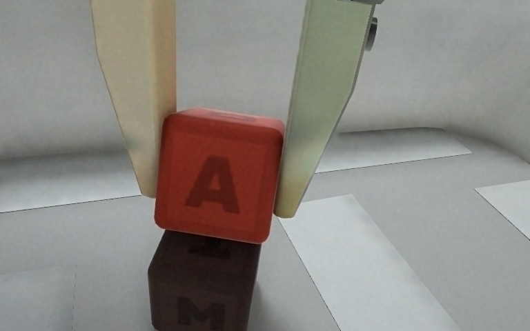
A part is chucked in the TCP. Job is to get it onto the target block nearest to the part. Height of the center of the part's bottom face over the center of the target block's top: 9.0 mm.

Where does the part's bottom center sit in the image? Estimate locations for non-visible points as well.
(218, 220)
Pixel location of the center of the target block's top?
(210, 239)
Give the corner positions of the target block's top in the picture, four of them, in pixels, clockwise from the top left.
(177, 201), (263, 215), (250, 286), (147, 268)
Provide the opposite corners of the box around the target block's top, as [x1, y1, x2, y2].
[147, 201, 263, 286]
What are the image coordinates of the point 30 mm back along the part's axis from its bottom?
(229, 130)
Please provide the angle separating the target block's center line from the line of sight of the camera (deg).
43°
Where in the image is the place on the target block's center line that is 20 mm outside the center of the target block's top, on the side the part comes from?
(213, 194)
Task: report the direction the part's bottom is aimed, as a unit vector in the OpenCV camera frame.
[-0.14, 0.97, 0.21]
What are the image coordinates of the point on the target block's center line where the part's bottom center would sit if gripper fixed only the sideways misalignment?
(211, 220)
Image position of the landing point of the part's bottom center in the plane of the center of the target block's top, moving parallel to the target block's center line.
(217, 239)
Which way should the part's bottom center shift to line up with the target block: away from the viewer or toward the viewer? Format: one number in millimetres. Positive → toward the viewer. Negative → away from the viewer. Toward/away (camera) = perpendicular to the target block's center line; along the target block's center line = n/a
0.2
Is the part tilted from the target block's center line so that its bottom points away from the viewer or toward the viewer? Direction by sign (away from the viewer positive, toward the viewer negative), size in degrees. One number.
-24
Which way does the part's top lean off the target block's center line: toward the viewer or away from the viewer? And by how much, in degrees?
Away, 24°
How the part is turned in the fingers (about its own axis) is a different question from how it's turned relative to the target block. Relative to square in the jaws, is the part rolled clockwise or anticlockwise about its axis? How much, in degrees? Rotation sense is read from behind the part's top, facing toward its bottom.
0°
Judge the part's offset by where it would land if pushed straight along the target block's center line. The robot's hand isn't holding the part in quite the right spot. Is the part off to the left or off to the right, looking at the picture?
It's off to the right.
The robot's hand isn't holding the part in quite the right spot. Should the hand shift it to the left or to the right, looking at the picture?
It should shift it to the left.
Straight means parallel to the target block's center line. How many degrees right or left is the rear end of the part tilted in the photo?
4° right.
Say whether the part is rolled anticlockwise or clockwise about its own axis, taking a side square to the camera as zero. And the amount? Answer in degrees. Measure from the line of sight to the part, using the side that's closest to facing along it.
Clockwise, 8°
